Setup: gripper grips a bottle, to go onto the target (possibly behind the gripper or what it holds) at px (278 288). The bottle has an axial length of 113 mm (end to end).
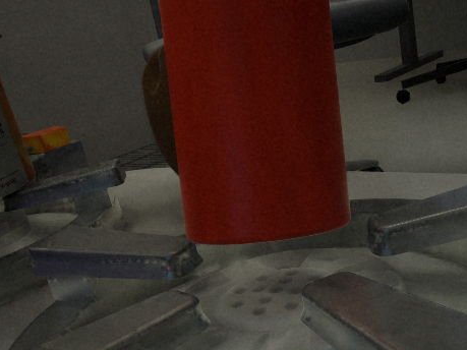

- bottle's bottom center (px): [268, 231]
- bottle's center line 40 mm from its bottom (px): [247, 42]
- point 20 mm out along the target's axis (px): [261, 207]
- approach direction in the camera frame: [0.19, 0.92, 0.35]
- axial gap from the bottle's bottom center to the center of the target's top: 15.1 mm
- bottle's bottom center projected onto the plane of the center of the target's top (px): [281, 293]
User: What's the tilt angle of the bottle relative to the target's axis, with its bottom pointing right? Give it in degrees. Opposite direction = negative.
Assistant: -5
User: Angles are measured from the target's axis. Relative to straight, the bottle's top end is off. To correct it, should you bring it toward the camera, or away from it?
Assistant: toward
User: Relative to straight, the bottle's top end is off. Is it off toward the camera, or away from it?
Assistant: away
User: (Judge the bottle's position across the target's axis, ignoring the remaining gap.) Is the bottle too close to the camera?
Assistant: Yes.
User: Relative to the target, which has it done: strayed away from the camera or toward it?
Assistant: toward
